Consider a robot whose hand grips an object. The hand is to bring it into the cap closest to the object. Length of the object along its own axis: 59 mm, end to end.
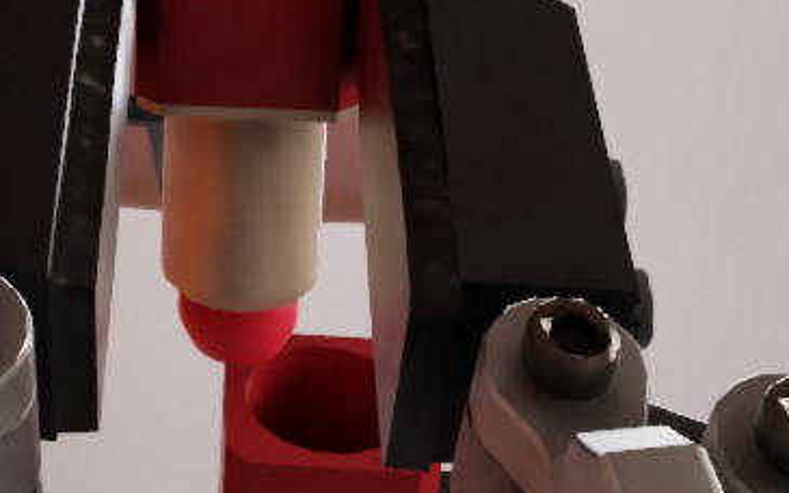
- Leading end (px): [236, 353]
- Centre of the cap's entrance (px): [328, 397]
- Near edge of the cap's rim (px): [327, 453]
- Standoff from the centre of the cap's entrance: 4.3 mm
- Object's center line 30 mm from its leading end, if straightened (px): [250, 83]
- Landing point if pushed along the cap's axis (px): [234, 389]
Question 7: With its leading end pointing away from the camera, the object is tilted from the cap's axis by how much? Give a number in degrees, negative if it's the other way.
-5
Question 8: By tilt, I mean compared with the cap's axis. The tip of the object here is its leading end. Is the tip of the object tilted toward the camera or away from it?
toward
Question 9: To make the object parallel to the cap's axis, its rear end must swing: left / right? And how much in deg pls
Right, 1°
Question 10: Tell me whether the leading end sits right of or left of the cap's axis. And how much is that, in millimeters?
Left, 9.3 mm
